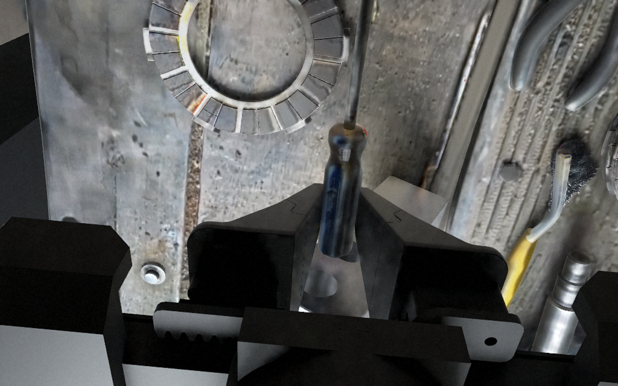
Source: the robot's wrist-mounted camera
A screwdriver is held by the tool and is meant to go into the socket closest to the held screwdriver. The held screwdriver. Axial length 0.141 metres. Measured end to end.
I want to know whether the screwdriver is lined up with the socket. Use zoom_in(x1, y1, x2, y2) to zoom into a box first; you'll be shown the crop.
zoom_in(250, 150, 400, 300)
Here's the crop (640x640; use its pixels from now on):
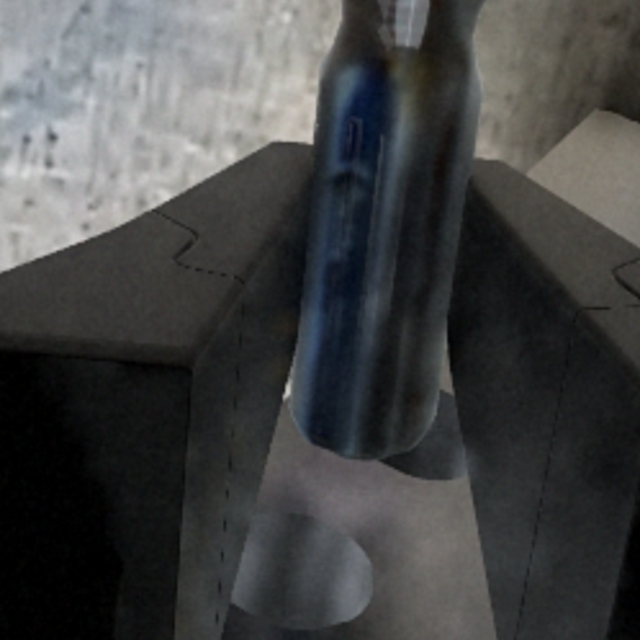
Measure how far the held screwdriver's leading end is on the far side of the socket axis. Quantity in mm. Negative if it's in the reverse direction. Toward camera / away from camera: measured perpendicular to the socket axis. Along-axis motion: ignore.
-7.1
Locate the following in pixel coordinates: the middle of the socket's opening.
(422, 429)
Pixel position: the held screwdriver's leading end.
(357, 433)
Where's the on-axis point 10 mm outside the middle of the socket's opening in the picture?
(444, 350)
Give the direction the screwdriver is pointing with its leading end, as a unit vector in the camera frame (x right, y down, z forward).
[-0.08, 0.85, 0.52]
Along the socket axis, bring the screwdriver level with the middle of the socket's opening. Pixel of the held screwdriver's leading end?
(351, 454)
